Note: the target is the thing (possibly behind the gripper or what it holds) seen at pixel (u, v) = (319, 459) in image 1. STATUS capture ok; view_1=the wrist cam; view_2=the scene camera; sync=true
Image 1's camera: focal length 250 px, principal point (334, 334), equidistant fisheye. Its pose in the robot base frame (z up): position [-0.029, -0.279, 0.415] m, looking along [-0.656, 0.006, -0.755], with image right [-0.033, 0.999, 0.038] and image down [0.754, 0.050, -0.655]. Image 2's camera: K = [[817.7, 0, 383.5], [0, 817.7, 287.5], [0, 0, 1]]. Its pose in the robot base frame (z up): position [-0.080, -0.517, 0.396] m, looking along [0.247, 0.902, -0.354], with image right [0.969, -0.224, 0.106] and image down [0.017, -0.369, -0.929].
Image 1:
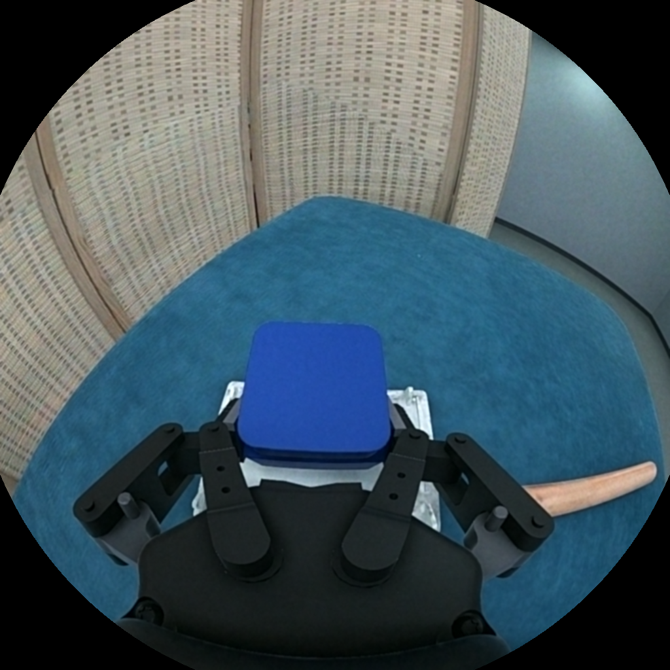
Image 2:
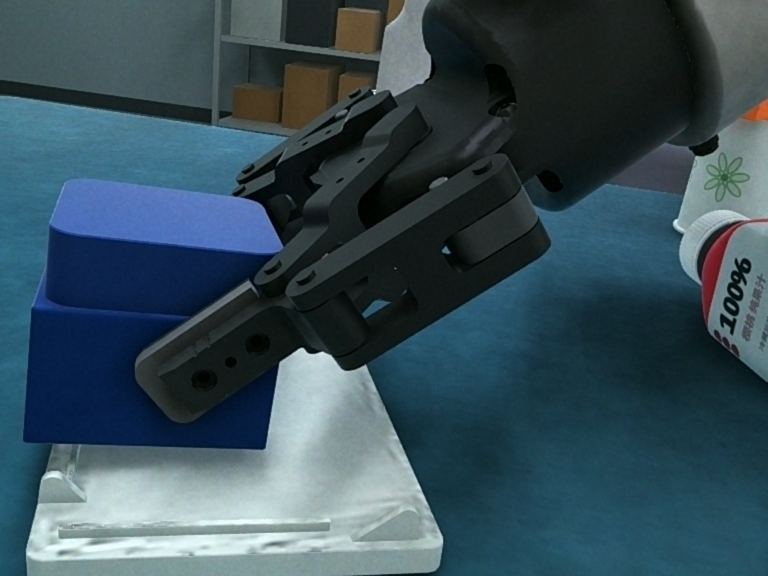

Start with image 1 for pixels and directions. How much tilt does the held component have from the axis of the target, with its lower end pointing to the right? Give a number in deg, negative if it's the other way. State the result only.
-0.7
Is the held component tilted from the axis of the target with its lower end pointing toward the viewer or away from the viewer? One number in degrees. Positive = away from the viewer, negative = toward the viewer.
5.5
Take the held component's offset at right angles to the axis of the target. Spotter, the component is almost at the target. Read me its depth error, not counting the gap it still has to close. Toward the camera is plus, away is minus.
-24.9 mm
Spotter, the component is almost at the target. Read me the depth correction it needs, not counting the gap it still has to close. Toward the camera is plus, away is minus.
+24.9 mm
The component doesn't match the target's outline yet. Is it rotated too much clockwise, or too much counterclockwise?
It's rotated too much counterclockwise.
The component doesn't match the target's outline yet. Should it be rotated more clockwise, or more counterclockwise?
It should be rotated more clockwise.
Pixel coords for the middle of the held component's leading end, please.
(316, 418)
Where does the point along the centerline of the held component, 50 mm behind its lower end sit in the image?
(315, 386)
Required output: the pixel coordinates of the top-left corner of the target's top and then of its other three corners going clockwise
(225, 379), (426, 389), (442, 534), (193, 519)
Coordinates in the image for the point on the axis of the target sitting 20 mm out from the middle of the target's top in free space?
(318, 451)
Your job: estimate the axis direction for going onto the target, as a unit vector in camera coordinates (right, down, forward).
[-0.04, 0.65, 0.75]
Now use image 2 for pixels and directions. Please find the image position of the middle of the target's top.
(229, 405)
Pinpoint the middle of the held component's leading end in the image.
(149, 392)
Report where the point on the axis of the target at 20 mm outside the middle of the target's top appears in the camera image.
(232, 348)
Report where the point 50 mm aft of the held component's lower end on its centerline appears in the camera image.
(166, 237)
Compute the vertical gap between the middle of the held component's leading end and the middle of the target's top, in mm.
6.8 mm
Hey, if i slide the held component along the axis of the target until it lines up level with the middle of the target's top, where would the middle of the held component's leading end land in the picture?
(149, 412)
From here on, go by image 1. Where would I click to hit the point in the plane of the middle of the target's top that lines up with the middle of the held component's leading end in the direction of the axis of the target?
(316, 422)
